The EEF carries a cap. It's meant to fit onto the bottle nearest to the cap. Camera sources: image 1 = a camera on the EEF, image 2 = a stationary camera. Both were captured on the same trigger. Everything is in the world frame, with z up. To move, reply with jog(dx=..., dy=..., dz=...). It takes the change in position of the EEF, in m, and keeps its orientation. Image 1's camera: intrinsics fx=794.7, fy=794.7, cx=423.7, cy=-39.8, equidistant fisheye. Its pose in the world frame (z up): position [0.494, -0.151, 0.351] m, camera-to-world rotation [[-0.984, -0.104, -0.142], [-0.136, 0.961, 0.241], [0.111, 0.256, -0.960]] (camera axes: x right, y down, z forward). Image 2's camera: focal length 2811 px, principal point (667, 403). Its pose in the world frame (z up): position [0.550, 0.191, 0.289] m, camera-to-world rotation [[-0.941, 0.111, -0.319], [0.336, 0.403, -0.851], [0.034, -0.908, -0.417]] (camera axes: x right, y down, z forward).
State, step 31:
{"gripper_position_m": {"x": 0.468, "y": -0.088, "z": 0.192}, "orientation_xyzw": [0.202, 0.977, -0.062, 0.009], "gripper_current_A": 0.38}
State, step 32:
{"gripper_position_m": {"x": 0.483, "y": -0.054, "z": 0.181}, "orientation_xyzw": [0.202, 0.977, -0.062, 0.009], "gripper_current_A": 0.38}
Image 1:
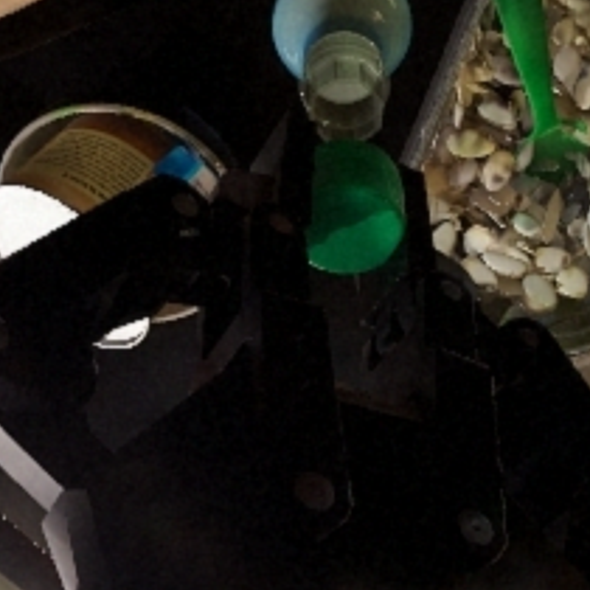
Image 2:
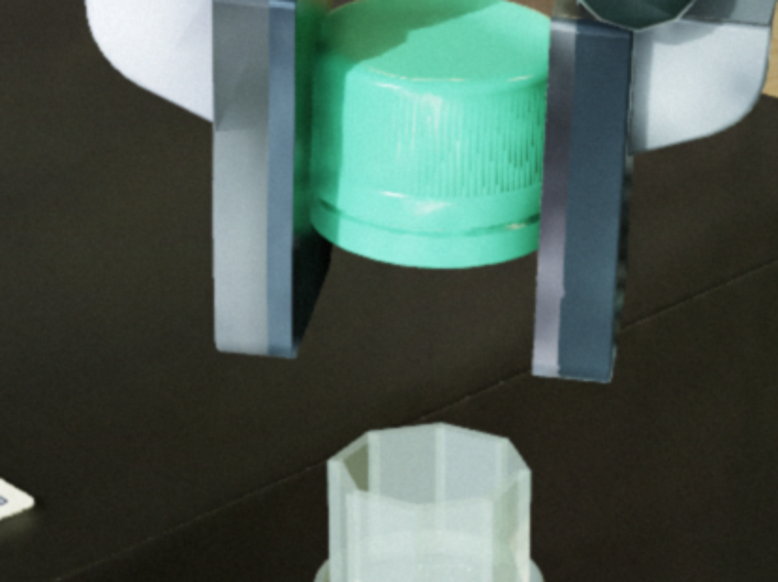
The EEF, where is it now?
{"x": 0.483, "y": -0.054, "z": 0.181}
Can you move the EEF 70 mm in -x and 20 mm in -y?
jog(dx=-0.070, dy=-0.020, dz=0.000)
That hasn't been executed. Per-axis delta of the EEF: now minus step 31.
{"x": 0.015, "y": 0.034, "z": -0.011}
